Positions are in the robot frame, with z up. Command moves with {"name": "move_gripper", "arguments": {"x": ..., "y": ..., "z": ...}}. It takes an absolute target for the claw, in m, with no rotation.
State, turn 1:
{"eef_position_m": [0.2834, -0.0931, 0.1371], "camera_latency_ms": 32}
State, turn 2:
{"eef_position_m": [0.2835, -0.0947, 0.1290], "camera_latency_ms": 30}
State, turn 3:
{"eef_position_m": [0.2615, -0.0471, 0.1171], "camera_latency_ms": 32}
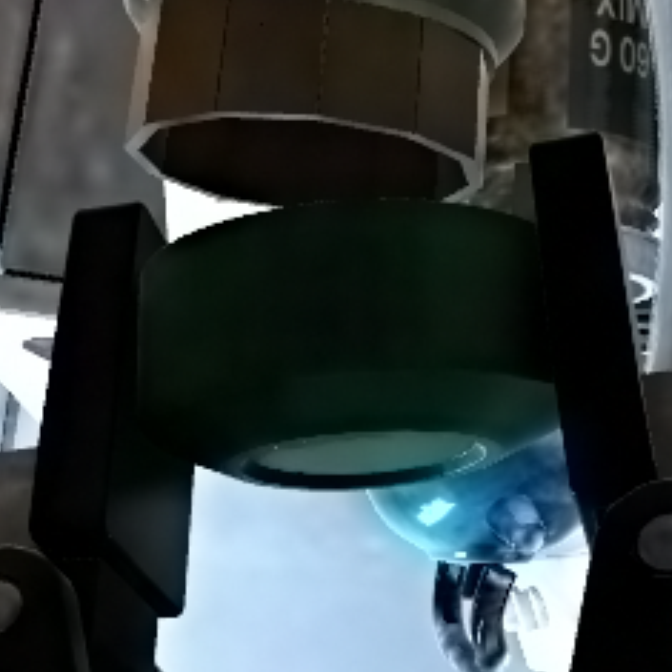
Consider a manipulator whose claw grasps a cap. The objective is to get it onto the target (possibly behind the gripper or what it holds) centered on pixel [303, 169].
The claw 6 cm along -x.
{"name": "move_gripper", "arguments": {"x": 0.2015, "y": -0.0471, "z": 0.1171}}
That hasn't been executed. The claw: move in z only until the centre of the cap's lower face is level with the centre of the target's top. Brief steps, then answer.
Now at [0.2615, -0.0471, 0.1171]
Move by [0.0000, 0.0000, -0.0102]
x: 0.2615 + 0.0000 = 0.2615
y: -0.0471 + 0.0000 = -0.0471
z: 0.1171 - 0.0102 = 0.1069
Final answer: {"name": "move_gripper", "arguments": {"x": 0.2615, "y": -0.0471, "z": 0.1069}}
